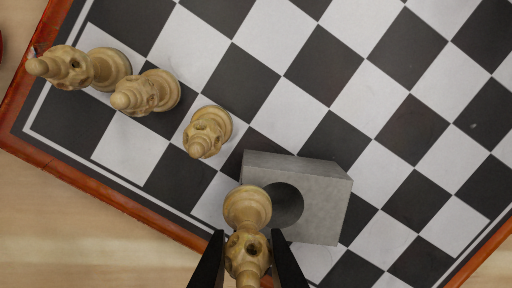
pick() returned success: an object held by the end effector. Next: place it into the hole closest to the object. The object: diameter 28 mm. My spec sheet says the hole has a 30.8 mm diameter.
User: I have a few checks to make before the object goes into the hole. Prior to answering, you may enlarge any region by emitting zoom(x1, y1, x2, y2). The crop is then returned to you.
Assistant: zoom(140, 108, 320, 288)
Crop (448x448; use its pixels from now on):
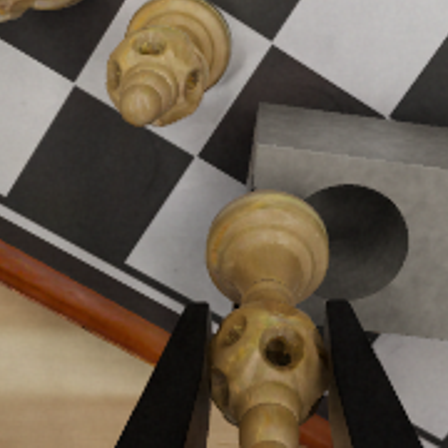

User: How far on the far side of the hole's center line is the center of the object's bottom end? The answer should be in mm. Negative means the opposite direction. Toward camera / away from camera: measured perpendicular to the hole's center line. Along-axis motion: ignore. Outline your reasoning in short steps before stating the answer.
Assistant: Leading end at (267, 239), hole at (345, 244)
Gap along the axis ≈ 3.9 mm
Pushed straight in, it lands at (267, 232)
Its miss has a component of 21.7 px towards the camera
Scale that way ≈ 3.8 px/mm
Offset = 21.7 / 3.8 = 5.7 mm
So: -5.7

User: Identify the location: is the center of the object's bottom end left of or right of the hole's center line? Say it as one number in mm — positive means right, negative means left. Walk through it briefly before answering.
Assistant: Leading end at (267, 239), hole at (345, 244)
Gap along the axis ≈ 3.9 mm
Pushed straight in, it lands at (267, 232)
Its miss has a component of 75.8 px left
Scale that way ≈ 4.16 px/mm
Offset = 75.8 / 4.16 = 18.2 mm
So: -18.2

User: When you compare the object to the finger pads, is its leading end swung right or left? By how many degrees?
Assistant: 0 deg

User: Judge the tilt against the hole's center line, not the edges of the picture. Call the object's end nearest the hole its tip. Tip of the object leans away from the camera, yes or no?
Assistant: No

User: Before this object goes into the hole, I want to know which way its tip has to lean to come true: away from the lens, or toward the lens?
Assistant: Away from the lens
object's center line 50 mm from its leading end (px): (264, 401)
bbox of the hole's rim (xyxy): [281, 184, 408, 301]
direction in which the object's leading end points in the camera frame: [-0.02, -0.33, 0.95]
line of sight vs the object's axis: 31 deg
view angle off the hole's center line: 28 deg
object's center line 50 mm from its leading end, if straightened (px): (268, 380)
